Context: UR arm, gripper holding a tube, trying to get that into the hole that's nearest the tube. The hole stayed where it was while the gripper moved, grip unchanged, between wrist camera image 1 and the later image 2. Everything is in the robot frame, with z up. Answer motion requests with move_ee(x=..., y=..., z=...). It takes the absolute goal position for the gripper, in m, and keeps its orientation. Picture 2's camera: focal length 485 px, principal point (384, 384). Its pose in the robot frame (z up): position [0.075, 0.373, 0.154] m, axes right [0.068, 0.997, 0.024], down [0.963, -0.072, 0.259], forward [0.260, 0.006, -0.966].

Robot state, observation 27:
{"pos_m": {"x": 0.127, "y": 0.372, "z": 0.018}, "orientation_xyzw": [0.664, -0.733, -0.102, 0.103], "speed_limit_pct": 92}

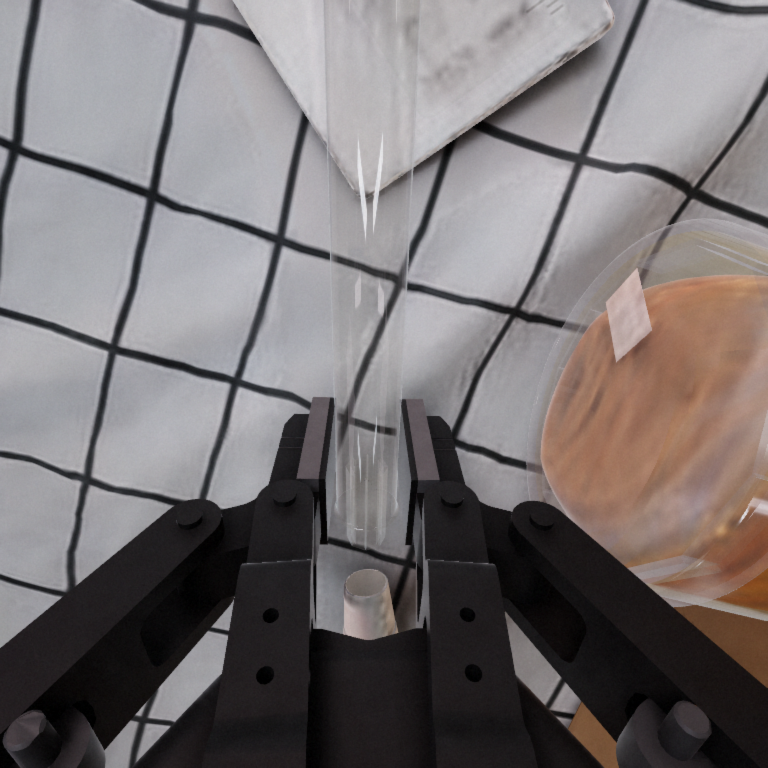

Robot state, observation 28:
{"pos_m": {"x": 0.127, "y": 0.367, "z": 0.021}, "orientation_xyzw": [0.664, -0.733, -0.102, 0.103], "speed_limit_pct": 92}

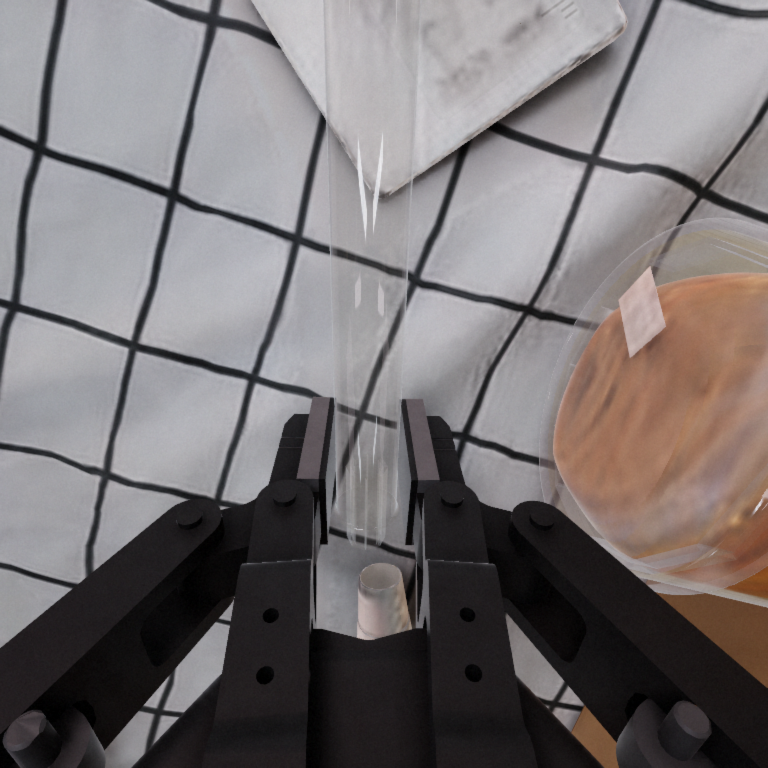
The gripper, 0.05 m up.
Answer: move_ee(x=0.127, y=0.367, z=0.071)
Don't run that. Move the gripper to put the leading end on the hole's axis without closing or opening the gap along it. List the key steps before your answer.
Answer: Now at {"x": 0.127, "y": 0.367, "z": 0.021}
Move by {"x": 0.000, "y": 0.004, "z": 0.003}
x: 0.127 + 0.000 = 0.127
y: 0.367 + 0.004 = 0.371
z: 0.021 + 0.003 = 0.024
So: move_ee(x=0.127, y=0.371, z=0.024)
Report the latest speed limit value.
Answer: 92%
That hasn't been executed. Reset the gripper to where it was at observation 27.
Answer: move_ee(x=0.127, y=0.372, z=0.018)
